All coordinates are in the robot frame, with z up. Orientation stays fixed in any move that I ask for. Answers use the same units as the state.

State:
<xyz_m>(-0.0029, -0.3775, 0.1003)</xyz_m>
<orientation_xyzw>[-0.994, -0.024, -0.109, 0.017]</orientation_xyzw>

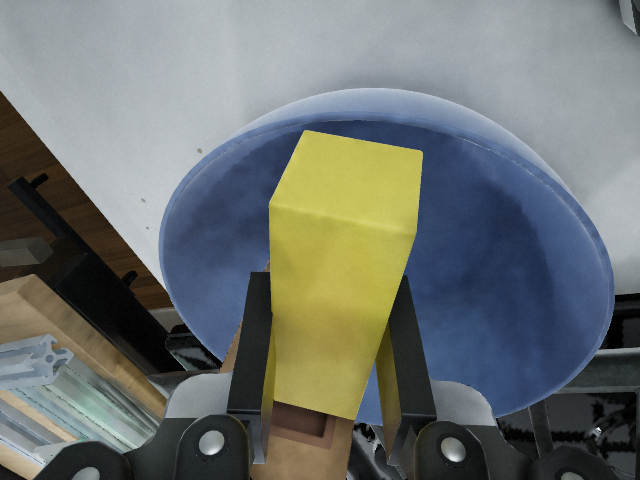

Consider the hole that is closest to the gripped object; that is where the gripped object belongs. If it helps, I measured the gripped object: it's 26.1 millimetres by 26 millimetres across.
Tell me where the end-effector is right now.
(-0.0029, -0.3775, 0.1003)
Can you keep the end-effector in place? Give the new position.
(-0.0029, -0.3775, 0.1003)
